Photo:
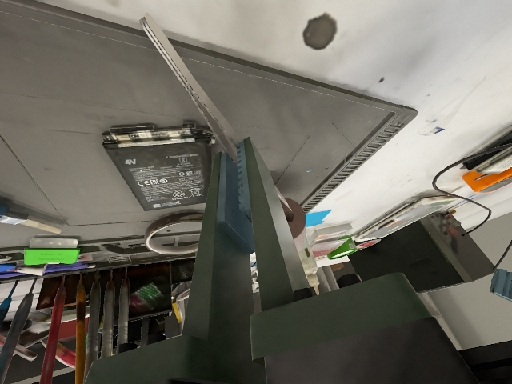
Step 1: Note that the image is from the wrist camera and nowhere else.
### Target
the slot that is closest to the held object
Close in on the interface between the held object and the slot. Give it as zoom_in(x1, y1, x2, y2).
zoom_in(220, 170, 320, 270)
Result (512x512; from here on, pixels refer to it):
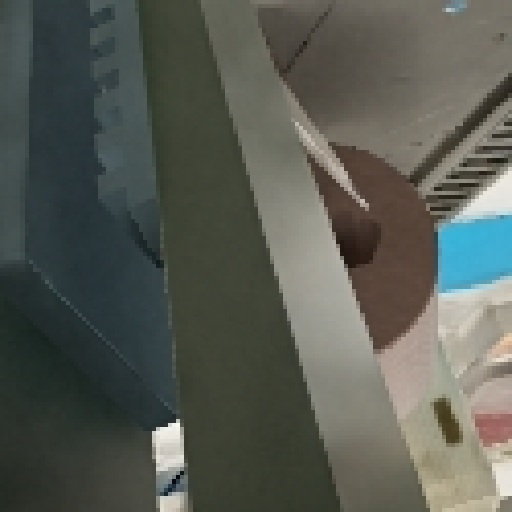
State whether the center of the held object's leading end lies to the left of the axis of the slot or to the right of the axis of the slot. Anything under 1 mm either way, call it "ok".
ok
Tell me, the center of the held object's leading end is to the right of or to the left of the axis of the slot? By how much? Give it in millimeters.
0 mm
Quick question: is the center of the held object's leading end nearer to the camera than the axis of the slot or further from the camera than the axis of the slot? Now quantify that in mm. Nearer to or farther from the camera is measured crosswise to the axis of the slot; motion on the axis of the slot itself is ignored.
0 mm
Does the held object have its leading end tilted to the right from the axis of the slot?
yes
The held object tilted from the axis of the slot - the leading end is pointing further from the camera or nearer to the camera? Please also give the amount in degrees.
nearer, 6 degrees
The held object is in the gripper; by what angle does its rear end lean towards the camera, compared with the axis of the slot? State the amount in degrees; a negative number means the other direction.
-6
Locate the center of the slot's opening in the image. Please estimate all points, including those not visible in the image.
x=314, y=250
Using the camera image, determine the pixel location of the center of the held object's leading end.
x=307, y=223
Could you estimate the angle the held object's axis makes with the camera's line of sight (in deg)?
30 degrees
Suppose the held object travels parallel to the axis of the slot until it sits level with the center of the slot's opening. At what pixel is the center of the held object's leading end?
x=313, y=247
